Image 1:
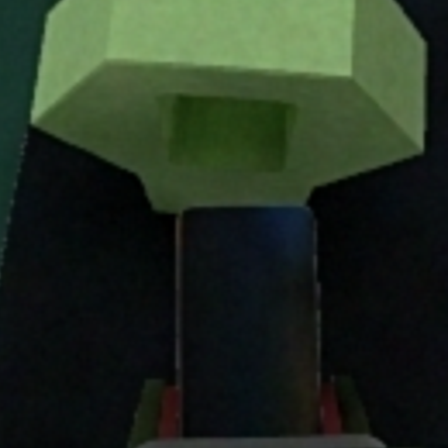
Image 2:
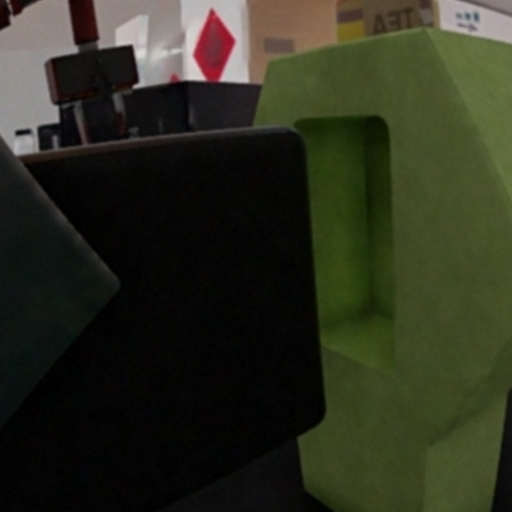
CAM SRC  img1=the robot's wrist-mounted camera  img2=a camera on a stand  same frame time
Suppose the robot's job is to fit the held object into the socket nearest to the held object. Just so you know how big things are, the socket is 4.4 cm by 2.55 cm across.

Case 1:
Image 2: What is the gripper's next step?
Swing the held object's rear end 5 degrees to the far side, pivoting on its leading end. Shift the held object 2 mm toward the top of the picture and 5 mm to the far side. Then push it straight in.
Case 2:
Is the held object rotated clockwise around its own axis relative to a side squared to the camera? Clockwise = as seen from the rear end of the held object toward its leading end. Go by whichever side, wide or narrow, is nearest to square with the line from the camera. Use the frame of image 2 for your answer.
yes
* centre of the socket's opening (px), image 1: (226, 137)
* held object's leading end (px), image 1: (244, 227)
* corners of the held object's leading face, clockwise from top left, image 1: (178, 202), (313, 200), (296, 247), (190, 249)
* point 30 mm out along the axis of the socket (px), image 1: (214, 286)
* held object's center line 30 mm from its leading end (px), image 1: (247, 382)
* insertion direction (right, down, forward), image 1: [0.06, -0.99, 0.13]
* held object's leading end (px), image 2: (269, 273)
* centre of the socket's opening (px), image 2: (340, 243)
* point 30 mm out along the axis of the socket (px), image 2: (182, 282)
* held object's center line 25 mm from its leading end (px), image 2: (112, 321)
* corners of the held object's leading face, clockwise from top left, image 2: (214, 134), (312, 126), (334, 421), (241, 374)
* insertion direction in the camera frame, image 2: [0.74, -0.19, 0.64]
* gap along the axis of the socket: 18 mm
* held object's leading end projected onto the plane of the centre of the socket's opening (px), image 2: (359, 248)
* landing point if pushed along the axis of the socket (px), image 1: (251, 139)
